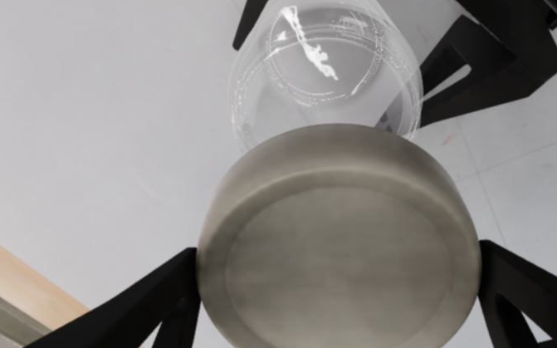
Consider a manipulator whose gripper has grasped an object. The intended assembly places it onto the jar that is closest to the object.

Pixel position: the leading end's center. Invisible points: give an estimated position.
(334, 245)
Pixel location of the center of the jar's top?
(325, 128)
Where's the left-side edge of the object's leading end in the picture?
(206, 251)
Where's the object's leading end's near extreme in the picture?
(328, 123)
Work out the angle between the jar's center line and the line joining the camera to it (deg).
29
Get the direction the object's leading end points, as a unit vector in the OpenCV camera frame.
[0.02, -0.42, 0.91]
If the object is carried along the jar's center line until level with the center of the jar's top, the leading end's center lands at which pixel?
(330, 171)
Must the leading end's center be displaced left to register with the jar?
yes
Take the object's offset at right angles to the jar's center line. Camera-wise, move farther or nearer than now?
Nearer
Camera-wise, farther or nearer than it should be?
Farther
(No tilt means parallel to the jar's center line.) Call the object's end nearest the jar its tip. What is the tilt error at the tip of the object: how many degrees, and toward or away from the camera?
9° away from the camera
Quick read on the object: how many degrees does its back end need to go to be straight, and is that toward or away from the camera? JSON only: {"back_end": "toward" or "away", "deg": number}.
{"back_end": "away", "deg": 9}
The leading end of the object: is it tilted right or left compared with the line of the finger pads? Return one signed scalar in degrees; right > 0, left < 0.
0
